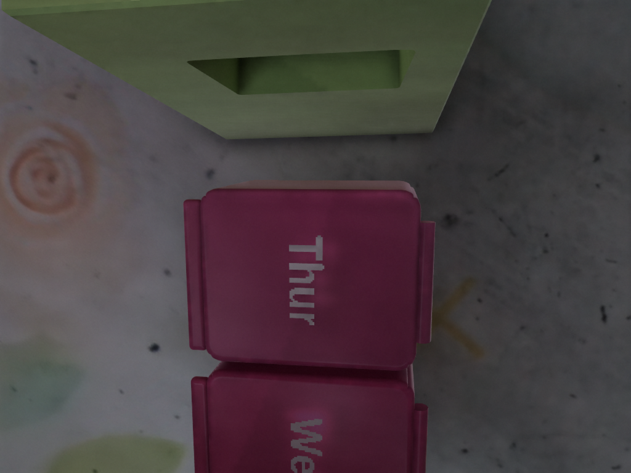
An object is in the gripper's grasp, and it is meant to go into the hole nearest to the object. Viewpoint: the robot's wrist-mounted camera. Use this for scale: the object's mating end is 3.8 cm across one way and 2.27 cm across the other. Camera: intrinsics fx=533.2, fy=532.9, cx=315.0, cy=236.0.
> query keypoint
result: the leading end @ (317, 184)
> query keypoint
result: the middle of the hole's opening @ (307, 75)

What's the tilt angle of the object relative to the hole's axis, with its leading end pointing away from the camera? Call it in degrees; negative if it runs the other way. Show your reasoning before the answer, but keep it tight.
If it were straight, the object would be seen about 85° from end-on
It's seen about 94° from end-on
Its rear end leans 94 - 85 = 9° further from the camera, so its leading end points nearer to the camera
So: -9
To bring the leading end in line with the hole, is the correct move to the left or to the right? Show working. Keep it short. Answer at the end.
Leading end at (317, 184), hole at (307, 75)
Gap along the axis ≈ 21.5 mm
Pushed straight in, it lands at (316, 54)
Its miss has a component of 8.6 px to the right
Scale that way ≈ 5.65 px/mm
Offset = 8.6 / 5.65 = 1.5 mm
So: left
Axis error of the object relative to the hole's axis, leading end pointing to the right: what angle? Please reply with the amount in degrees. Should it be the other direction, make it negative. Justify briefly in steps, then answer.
Leading end at (317, 184)
30 mm back along its center line: (317, 355)
If it were straight, that would be at (318, 364)
The difference has a component of 0.3 px to the left
At about 5.84 px/mm, that's 0.3 / 5.84 = 0.1 mm
Its rear end leans asin(0.1 / 30) = 0° that way
So: 0
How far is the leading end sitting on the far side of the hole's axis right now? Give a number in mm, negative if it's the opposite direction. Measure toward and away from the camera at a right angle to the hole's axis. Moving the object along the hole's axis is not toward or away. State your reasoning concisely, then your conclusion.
Leading end at (317, 184), hole at (307, 75)
Gap along the axis ≈ 21.5 mm
Pushed straight in, it lands at (316, 54)
Its miss has a component of 20.9 px nearer to the camera
Scale that way ≈ 1.76 px/mm
Offset = 20.9 / 1.76 = 11.9 mm
So: -11.9
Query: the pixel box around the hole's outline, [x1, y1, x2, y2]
[187, 50, 414, 94]
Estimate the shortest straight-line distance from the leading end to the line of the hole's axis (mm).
12.0 mm
